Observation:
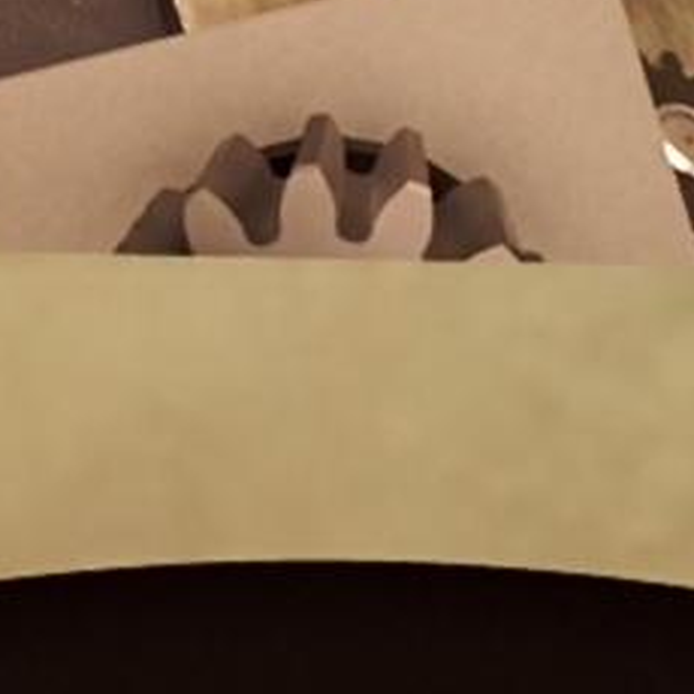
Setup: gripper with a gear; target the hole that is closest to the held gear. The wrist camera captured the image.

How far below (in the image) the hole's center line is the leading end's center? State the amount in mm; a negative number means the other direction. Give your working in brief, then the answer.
Leading end at (330, 338), hole at (328, 362)
Gap along the axis ≈ 9.0 mm
Pushed straight in, it lands at (332, 334)
Its miss has a component of 28.6 px up in the image
Scale that way ≈ 10.48 px/mm
Offset = 28.6 / 10.48 = 2.7 mm
Answer: -2.7

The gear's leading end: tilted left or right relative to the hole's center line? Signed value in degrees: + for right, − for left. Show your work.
Leading end at (330, 338)
10 mm back along its center line: (326, 374)
If it were straight, that would be at (328, 343)
The difference has a component of 2.1 px left
At about 11.47 px/mm, that's 2.1 / 11.47 = 0.2 mm
Its tail end leans asin(0.2 / 10) = 1° that way, so its leading end points right
Answer: 1

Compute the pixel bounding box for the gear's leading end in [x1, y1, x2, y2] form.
[109, 114, 558, 559]

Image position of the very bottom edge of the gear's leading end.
(333, 562)

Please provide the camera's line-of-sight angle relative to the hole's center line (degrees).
4°

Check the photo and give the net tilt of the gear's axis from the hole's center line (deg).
15°
